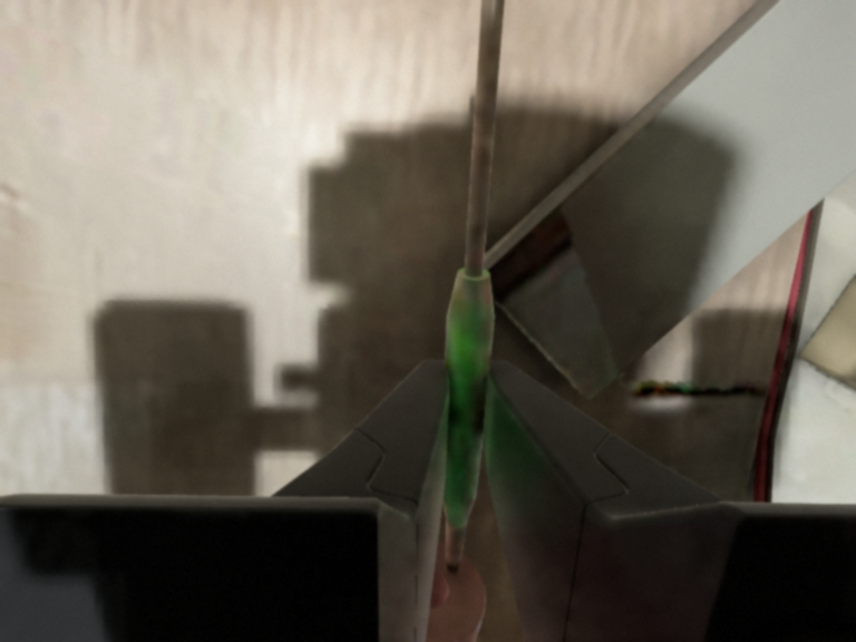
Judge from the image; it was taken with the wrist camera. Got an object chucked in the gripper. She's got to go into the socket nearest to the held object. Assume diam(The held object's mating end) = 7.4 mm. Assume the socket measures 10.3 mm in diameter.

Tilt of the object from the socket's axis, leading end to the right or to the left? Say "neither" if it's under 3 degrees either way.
right

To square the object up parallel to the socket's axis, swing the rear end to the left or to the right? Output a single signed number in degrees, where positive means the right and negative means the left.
7

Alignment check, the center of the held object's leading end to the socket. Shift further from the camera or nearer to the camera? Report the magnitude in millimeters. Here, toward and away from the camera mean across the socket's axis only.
nearer, 5.4 mm

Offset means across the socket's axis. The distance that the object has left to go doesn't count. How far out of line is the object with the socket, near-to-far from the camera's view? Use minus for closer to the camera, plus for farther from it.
+5.4 mm

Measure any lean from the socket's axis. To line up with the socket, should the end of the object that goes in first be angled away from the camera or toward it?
toward

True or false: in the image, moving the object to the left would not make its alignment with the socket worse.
True

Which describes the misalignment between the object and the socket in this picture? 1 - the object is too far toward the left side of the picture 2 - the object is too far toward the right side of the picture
2
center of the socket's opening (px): x=425, y=586
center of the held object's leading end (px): x=452, y=568
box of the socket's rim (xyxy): [401, 566, 448, 608]
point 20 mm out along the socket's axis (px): x=440, y=520
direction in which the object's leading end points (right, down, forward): [-0.03, 0.87, 0.49]
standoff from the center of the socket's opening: 1.2 mm
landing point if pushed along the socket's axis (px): x=451, y=572
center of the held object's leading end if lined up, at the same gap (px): x=426, y=583
